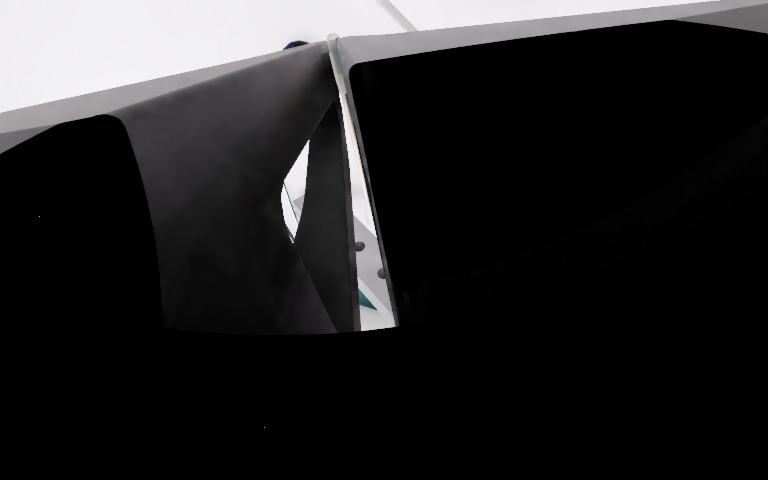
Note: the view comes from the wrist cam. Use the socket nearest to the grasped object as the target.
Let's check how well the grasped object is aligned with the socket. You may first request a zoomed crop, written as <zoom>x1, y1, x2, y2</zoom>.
<zoom>270, 130, 470, 330</zoom>
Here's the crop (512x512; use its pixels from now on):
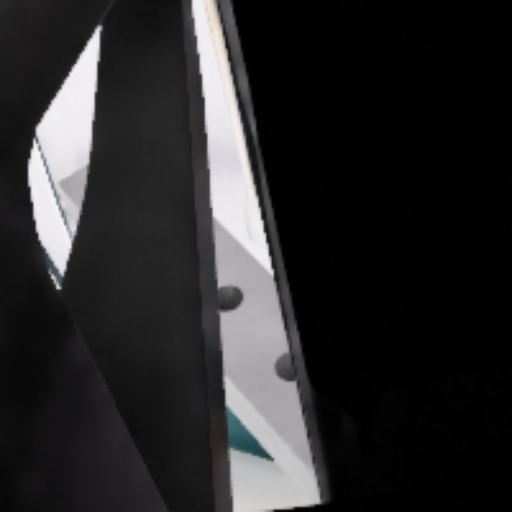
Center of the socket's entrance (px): [291, 366]
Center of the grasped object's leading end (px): [265, 241]
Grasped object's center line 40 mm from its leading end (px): [223, 50]
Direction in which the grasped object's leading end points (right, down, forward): [0.09, 0.48, 0.87]
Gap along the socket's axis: 40 mm
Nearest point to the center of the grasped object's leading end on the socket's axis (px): [262, 227]
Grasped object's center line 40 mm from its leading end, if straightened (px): [220, 20]
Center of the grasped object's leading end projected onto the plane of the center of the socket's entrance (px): [293, 379]
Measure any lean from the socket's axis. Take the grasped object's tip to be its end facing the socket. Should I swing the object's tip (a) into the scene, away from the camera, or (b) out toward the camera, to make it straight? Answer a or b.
b
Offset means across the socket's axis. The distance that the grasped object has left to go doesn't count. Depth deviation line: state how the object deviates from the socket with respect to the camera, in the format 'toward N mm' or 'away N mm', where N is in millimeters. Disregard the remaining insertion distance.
toward 3 mm
